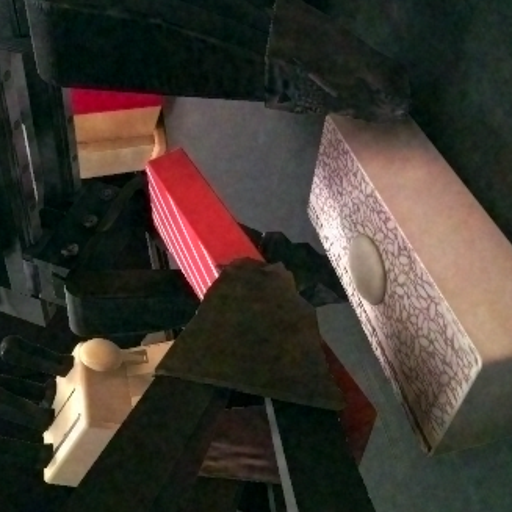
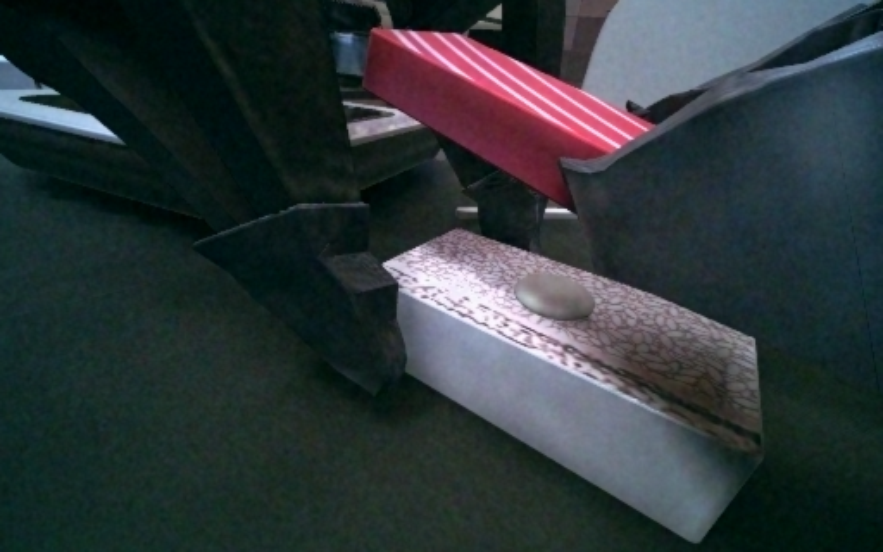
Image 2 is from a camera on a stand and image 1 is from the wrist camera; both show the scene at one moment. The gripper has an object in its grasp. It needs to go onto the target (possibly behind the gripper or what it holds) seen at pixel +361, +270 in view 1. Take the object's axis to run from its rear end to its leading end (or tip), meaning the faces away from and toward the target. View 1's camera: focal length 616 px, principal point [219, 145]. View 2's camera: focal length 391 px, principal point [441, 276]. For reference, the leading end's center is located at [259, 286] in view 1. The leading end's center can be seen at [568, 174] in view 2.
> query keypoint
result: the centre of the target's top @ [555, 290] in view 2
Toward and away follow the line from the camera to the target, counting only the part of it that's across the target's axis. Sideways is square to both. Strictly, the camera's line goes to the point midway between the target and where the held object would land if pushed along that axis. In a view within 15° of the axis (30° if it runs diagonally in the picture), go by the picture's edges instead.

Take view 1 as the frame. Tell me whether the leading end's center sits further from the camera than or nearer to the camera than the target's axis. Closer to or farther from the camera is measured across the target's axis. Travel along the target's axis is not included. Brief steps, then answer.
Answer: View 1: leading end at [259, 286], target at [361, 270]
View 2: leading end at [568, 174], target at [555, 290]
Let g be the gap along the axis, d the offset away from view 1's camera, and s the offset downward in view 1
s ≈ -0.4 mm
In view 1 it looks 22.5 mm out along the axis: 0.92 g + 0.39 d = 22.5
In view 2 it looks -2.8 mm across the axis (right is positive): -0.75 d + 0.66 s = -2.8
Solving: g = 23.0 mm, d = 3.4 mm
So: further
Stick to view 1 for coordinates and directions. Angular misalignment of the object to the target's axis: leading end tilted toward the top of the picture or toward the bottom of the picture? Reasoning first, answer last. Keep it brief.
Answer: Leading end at [259, 286]
10 mm back along its center line: [220, 306]
If it were straight, that would be at [215, 294]
The difference has a component of 12.2 px toward the bottom of the picture
At about 4.75 px/mm, that's 12.2 / 4.75 = 2.6 mm
Its rear end leans asin(2.6 / 10) = 15° that way, so its leading end points toward the top of the picture
So: up
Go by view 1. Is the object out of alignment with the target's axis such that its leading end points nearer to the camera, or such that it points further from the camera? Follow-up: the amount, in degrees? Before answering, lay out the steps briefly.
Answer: If it were straight, the object would be seen about 76° from end-on
It's seen about 72° from end-on
Its rear end leans 76 - 72 = 4° nearer to the camera, so its leading end points further from the camera
So: further, 4°
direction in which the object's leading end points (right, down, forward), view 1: [0.87, -0.34, 0.35]
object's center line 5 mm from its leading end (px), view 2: [583, 146]
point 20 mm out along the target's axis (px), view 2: [582, 192]
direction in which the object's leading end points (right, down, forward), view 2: [-0.26, 0.72, 0.64]
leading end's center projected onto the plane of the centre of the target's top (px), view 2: [539, 290]
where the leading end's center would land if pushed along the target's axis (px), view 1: [355, 269]
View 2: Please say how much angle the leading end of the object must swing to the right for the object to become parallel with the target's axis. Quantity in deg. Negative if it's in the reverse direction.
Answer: 13
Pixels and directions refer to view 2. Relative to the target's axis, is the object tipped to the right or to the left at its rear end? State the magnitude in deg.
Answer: right, 13°
